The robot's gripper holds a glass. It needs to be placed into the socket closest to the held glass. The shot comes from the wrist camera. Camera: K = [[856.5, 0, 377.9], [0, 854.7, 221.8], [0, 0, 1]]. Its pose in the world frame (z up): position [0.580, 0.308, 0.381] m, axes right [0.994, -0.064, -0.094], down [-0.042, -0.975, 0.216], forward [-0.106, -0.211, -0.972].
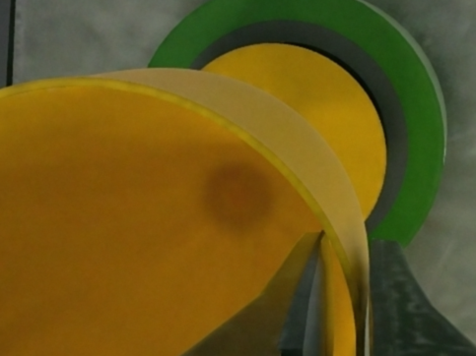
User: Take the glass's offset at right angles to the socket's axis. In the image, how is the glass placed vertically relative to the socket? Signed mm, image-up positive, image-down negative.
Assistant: +1.4 mm
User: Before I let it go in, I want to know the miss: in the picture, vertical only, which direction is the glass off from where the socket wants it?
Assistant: Up
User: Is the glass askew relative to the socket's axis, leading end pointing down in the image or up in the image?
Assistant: up
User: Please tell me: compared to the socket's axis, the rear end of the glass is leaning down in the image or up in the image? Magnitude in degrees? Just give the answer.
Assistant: down, 2°
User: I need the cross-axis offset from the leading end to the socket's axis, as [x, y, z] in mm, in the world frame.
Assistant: [-4.3, -1.1, 0.0]
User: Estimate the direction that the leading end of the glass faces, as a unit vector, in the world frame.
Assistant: [-0.04, 0.04, -1.00]
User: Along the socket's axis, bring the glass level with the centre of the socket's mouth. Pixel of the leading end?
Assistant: (296, 142)
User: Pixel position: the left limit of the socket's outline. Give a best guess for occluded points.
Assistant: (186, 144)
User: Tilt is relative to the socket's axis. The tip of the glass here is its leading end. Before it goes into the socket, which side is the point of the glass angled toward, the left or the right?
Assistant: It's angled toward the left.
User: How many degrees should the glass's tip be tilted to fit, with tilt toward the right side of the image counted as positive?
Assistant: 2°
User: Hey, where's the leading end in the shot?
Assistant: (276, 155)
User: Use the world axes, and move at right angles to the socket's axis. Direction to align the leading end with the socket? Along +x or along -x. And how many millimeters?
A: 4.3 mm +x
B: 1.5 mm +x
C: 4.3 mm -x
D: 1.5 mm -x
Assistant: C
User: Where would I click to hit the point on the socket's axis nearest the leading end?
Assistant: (264, 159)
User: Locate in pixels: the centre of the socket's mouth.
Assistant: (285, 145)
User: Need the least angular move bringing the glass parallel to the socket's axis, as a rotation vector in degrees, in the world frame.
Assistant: [-2, -2, 0]
